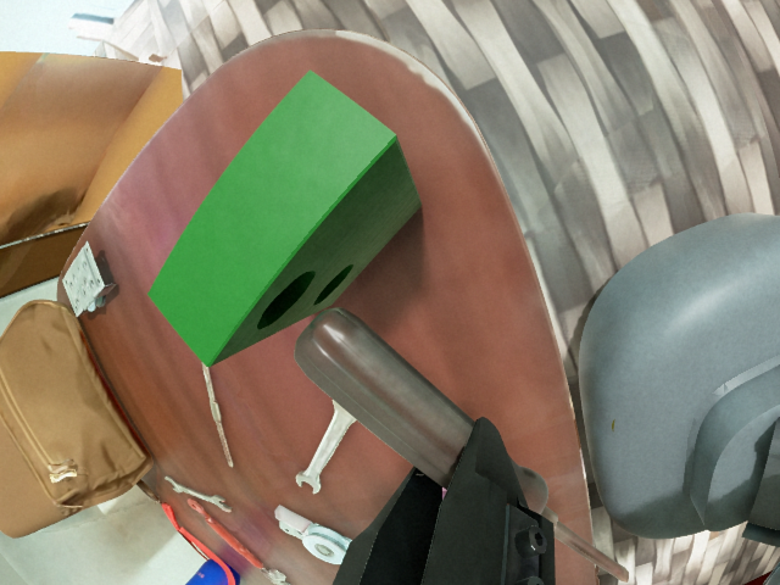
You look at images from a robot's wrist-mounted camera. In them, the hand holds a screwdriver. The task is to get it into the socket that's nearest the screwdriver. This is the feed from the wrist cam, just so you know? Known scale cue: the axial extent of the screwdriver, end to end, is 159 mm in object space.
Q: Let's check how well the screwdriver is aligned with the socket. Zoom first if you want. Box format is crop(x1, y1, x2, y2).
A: crop(170, 240, 470, 540)
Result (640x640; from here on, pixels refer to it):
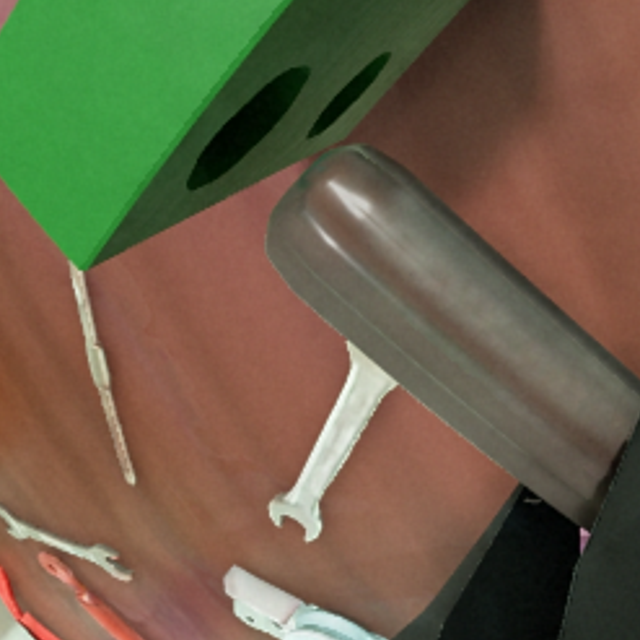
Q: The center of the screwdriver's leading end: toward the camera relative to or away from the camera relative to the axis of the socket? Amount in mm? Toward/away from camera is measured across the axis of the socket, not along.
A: 0.5 mm toward
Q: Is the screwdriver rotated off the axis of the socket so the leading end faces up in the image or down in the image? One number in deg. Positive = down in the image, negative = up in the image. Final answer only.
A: 1.0
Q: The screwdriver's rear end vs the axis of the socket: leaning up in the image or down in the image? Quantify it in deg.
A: 1.0 deg up
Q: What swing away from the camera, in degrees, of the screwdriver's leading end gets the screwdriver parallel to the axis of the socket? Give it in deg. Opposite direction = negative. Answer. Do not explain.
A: -0.6
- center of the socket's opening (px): (249, 128)
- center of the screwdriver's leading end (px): (300, 182)
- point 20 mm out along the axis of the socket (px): (364, 241)
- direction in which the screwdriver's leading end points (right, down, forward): [-0.74, -0.67, 0.03]
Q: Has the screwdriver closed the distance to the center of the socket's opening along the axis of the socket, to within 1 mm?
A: no
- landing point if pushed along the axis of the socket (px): (246, 129)
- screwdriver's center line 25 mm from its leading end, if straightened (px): (448, 323)
